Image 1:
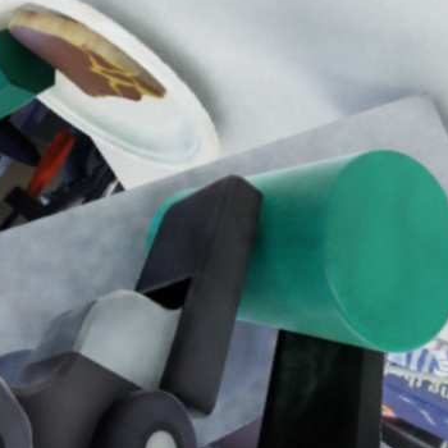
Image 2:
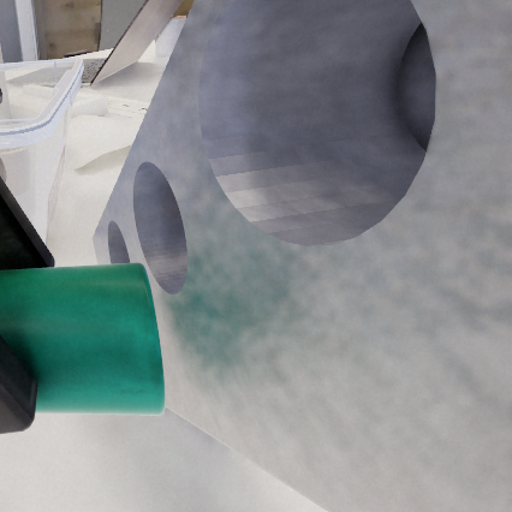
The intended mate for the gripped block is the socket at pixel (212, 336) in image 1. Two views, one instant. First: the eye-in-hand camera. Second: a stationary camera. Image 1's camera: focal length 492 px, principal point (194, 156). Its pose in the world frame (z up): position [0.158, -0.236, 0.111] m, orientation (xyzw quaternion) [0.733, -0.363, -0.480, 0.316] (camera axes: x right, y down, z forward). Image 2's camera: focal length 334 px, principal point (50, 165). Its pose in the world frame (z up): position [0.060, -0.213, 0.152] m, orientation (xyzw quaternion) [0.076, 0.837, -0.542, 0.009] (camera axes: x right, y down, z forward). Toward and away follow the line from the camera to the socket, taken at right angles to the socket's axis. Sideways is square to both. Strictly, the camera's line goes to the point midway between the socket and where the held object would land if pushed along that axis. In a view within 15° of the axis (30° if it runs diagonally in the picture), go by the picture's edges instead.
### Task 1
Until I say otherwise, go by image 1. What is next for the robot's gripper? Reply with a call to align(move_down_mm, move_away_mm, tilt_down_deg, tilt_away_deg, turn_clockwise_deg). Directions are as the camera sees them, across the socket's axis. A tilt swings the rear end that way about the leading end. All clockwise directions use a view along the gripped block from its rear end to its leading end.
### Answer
align(21.3, 7.5, -2, -13, 0)
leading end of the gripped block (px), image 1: (199, 247)
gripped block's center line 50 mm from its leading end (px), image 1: (348, 248)
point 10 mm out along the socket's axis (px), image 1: (225, 341)
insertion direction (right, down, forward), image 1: [-0.27, 0.23, 0.93]
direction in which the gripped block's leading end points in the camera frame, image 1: [-0.48, 0.16, 0.86]
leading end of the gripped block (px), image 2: (152, 331)
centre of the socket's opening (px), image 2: (155, 226)
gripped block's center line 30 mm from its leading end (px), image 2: (21, 334)
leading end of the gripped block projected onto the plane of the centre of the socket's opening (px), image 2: (180, 326)
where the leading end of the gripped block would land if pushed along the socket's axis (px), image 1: (192, 248)
